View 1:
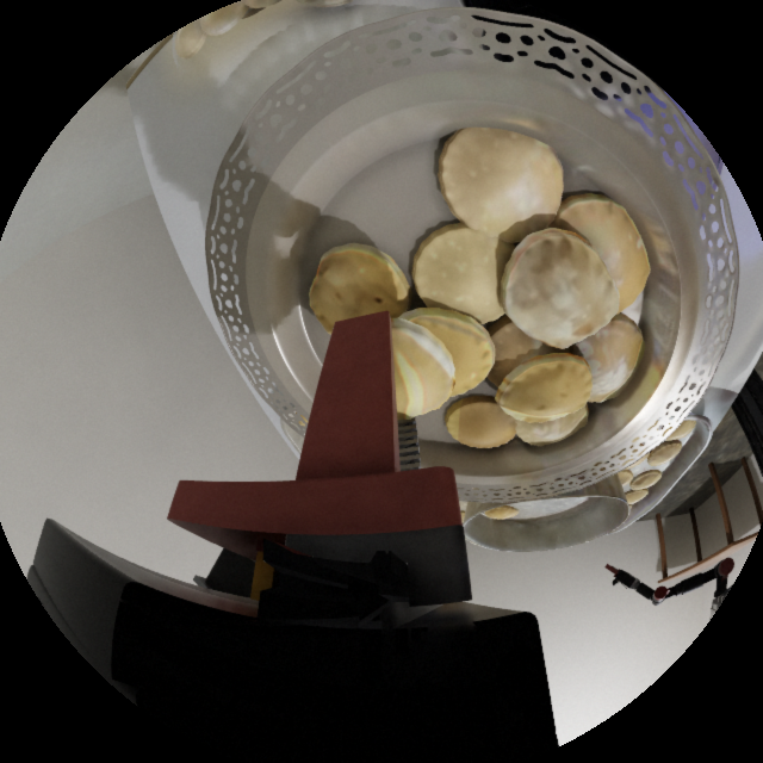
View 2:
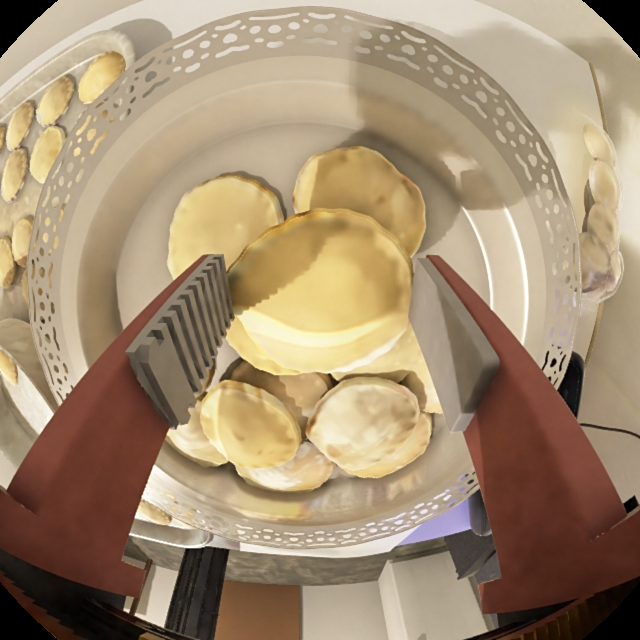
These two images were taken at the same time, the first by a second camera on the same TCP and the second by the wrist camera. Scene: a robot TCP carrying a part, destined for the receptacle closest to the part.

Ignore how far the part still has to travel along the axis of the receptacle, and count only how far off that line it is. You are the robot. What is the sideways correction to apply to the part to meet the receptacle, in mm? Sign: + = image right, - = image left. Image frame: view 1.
+23.0 mm
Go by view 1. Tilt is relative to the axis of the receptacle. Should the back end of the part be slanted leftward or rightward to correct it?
It should be slanted leftward.
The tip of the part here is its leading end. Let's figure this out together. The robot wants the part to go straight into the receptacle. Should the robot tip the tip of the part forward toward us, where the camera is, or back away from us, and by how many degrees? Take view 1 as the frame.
Back away from us, 2 degrees.
